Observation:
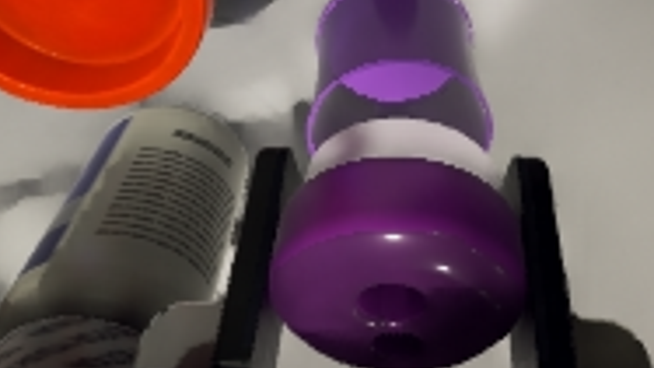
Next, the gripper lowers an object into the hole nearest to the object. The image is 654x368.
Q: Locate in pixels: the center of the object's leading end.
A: (401, 186)
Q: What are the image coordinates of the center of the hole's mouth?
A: (400, 136)
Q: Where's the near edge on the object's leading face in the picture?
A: (397, 118)
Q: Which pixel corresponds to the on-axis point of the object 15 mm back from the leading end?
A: (398, 252)
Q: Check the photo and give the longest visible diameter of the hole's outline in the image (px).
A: 175
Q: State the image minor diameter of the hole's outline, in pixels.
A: 135
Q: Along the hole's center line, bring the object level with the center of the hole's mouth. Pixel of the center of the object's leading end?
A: (399, 136)
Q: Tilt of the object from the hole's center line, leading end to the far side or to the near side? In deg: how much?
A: 5° to the near side
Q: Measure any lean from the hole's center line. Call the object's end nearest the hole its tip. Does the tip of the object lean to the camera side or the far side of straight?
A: It leans to the camera side, by 5°.
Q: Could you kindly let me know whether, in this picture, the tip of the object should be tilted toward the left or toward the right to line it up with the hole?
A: The tip should be tilted toward the left.
